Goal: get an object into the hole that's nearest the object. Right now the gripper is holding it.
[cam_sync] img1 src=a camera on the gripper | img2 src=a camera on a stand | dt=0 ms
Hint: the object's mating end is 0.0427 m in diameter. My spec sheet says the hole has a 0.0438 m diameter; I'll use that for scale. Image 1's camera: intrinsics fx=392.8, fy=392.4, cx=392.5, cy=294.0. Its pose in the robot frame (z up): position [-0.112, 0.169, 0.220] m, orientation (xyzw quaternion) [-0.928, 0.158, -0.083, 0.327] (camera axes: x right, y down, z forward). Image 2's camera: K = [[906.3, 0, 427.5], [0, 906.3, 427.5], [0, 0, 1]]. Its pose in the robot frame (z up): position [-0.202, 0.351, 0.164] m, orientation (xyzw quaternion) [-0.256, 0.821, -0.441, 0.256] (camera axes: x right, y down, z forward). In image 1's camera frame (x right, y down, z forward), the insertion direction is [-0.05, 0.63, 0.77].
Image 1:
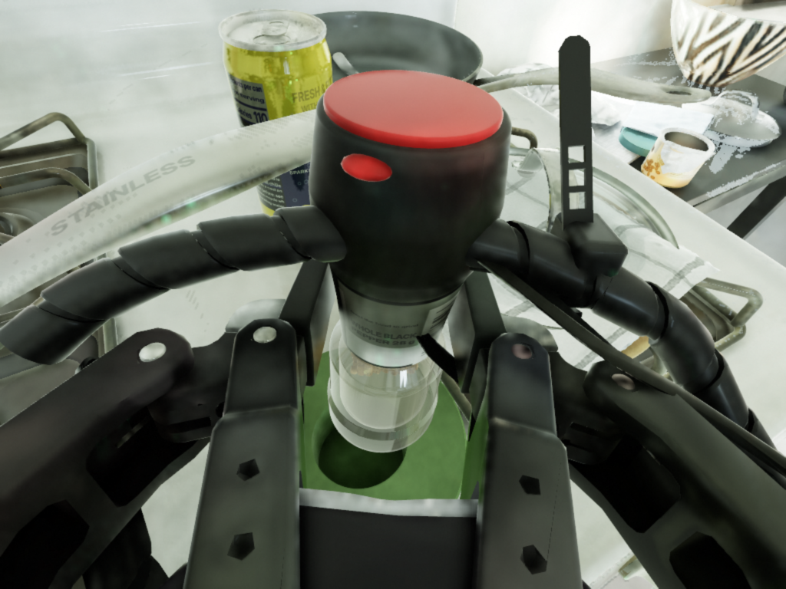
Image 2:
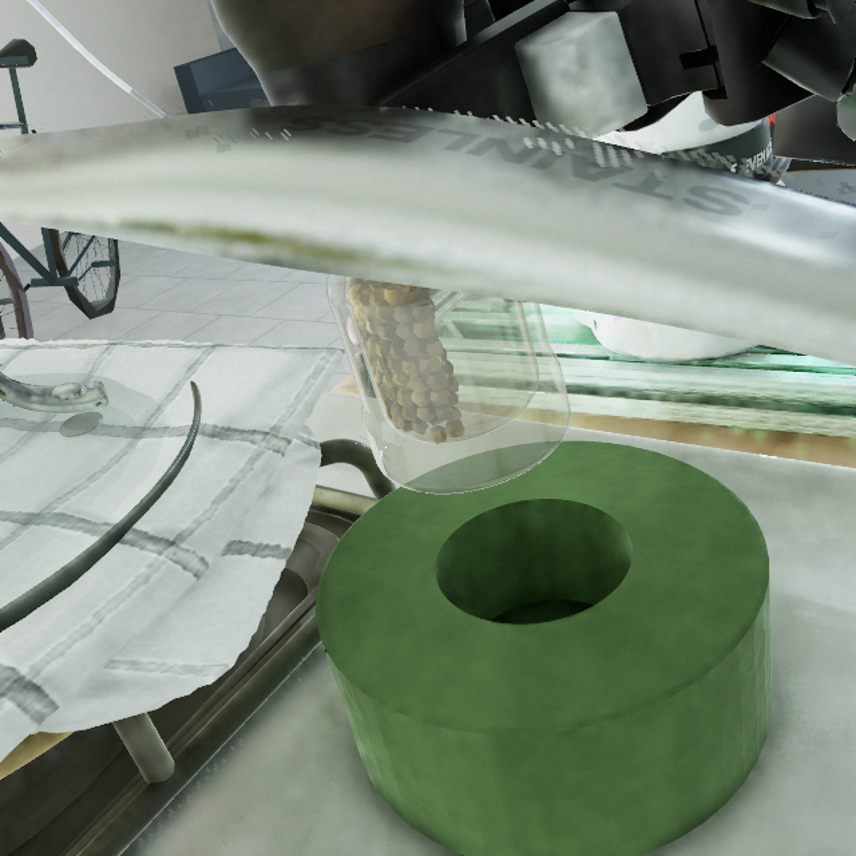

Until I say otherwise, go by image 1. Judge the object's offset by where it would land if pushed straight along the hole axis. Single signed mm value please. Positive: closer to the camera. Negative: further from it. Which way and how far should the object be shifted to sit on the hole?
4
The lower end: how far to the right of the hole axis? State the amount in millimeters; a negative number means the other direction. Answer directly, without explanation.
9
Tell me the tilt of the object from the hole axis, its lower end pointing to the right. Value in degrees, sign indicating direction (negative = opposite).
-1.4
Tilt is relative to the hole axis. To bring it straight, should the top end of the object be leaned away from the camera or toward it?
Lean it 3.8 degrees toward the camera.
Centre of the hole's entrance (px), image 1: (360, 437)
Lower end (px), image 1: (381, 403)
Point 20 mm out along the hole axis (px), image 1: (359, 420)
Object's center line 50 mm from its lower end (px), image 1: (390, 327)
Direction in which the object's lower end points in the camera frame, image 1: [-0.07, 0.68, 0.73]
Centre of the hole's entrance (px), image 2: (531, 555)
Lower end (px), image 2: (474, 439)
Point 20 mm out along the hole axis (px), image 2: (518, 481)
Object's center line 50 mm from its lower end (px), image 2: (410, 217)
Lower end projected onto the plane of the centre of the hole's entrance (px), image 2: (495, 545)
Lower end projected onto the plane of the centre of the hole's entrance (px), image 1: (379, 428)
